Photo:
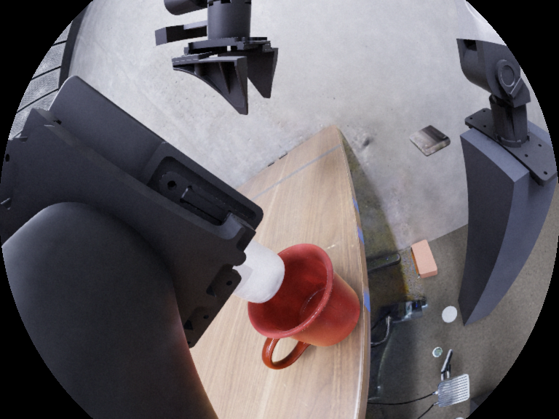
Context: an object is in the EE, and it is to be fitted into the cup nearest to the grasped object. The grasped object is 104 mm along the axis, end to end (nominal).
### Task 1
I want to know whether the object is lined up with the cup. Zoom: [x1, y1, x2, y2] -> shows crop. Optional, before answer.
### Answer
[220, 200, 370, 350]
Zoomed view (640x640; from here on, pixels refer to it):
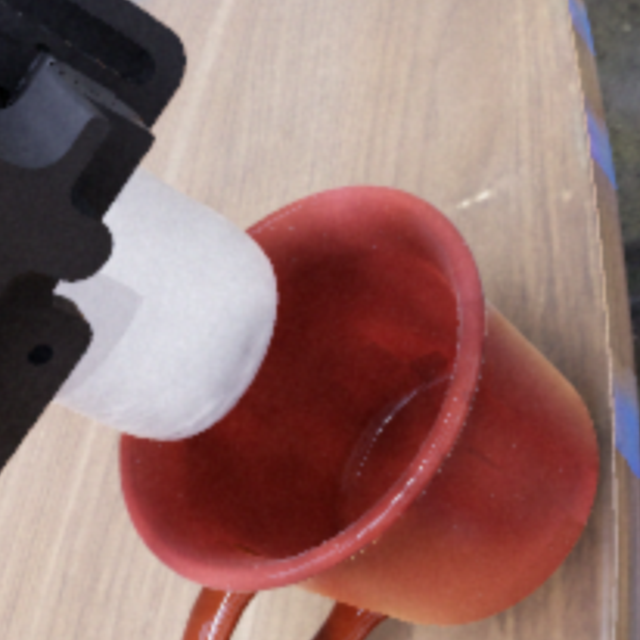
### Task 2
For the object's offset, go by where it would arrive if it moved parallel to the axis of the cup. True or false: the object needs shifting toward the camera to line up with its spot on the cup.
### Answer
True
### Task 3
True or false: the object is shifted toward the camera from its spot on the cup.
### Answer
False
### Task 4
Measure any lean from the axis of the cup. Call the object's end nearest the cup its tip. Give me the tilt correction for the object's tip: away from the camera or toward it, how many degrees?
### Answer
Away from the camera, 6°
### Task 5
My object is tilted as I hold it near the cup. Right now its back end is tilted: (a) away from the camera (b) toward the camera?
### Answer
a
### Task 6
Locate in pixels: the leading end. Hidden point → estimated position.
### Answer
(215, 346)
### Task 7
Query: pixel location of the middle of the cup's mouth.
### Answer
(273, 368)
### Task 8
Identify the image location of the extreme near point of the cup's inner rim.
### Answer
(415, 455)
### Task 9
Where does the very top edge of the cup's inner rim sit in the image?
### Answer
(385, 198)
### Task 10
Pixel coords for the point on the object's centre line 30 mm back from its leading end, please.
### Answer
(97, 285)
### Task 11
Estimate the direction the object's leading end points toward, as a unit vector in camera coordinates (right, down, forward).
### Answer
[0.75, 0.55, 0.37]
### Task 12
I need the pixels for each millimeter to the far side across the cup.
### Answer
3.2
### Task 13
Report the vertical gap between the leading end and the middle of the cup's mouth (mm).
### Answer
7 mm
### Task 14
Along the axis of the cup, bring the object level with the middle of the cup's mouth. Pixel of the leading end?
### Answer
(236, 360)
